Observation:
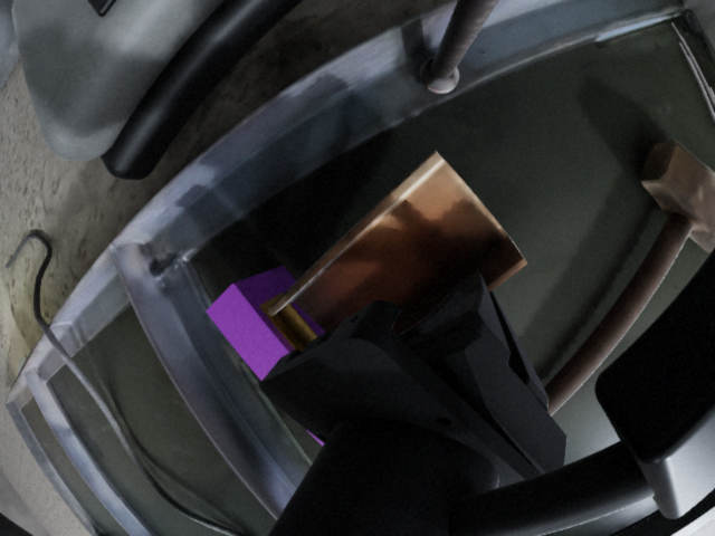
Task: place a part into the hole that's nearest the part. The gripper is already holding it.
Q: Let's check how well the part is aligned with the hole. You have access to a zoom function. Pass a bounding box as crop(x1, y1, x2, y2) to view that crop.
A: crop(220, 140, 540, 460)
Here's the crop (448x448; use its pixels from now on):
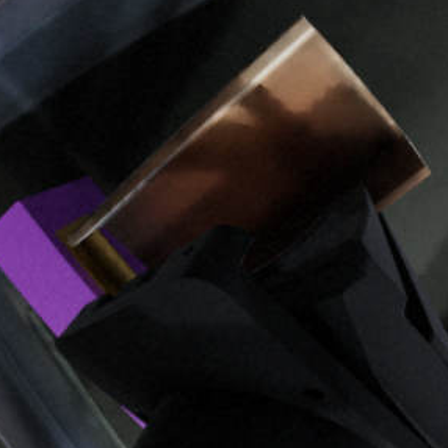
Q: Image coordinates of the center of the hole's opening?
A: (123, 285)
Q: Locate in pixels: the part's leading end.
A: (134, 276)
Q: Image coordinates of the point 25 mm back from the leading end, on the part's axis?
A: (170, 247)
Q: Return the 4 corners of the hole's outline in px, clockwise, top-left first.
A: (62, 238), (90, 222), (177, 324), (162, 354)
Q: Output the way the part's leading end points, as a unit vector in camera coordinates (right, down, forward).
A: [-0.68, 0.59, 0.43]
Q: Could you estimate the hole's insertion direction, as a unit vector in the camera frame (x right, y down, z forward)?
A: [-0.75, 0.62, 0.23]
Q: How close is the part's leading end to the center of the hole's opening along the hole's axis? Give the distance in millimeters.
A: 10 mm
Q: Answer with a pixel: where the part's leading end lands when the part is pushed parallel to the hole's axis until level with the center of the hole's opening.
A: (119, 288)
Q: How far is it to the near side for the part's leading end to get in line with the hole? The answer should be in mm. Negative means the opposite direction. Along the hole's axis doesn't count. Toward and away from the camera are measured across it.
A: -5
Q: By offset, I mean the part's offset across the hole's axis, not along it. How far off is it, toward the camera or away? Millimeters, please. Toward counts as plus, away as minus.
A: +5 mm
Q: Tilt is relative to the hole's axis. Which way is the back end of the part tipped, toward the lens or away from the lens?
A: Toward the lens
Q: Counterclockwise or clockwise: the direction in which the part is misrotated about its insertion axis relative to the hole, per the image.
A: counterclockwise
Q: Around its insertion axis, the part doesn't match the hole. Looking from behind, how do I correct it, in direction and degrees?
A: Clockwise by 8°
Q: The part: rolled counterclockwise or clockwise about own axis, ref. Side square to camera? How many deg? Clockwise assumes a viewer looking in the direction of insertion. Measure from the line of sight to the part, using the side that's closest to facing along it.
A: 13° counterclockwise
